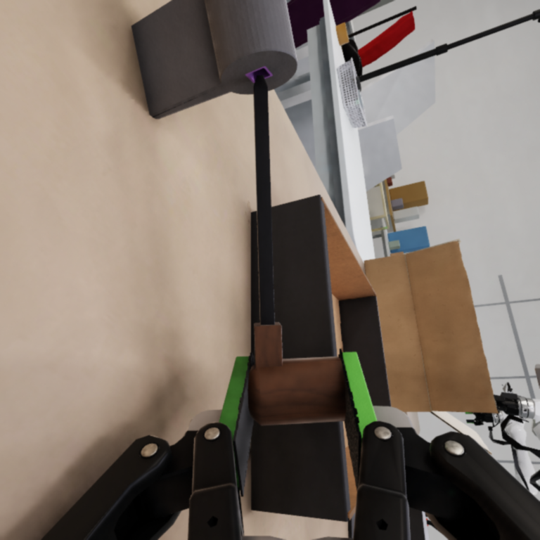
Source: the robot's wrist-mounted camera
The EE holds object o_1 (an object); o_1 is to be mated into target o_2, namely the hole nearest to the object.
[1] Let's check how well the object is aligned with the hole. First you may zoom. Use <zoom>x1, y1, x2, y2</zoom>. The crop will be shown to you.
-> <zoom>210, 40, 320, 150</zoom>
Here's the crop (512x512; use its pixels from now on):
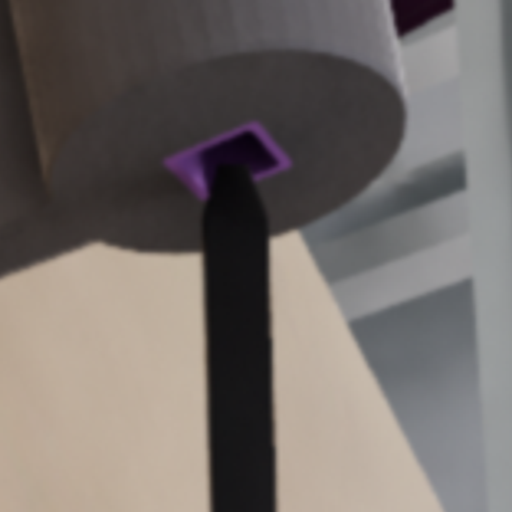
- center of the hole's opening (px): [228, 162]
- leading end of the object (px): [232, 170]
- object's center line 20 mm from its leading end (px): [238, 384]
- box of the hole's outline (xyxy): [174, 129, 281, 194]
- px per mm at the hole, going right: 10.9
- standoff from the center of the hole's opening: 0.6 mm
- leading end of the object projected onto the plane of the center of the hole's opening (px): [231, 164]
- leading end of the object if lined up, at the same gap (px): [230, 169]
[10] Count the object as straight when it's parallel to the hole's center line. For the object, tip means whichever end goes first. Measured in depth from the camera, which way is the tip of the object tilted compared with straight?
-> Away from the camera
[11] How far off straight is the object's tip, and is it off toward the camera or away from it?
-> 5.0°, away from the camera
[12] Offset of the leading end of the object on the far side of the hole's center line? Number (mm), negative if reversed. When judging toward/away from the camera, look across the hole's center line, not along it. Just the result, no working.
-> 0.3
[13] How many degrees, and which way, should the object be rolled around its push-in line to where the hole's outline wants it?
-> 25.3° counterclockwise.
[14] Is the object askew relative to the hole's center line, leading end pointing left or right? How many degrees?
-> 8.9° right
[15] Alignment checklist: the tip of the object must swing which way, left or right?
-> left
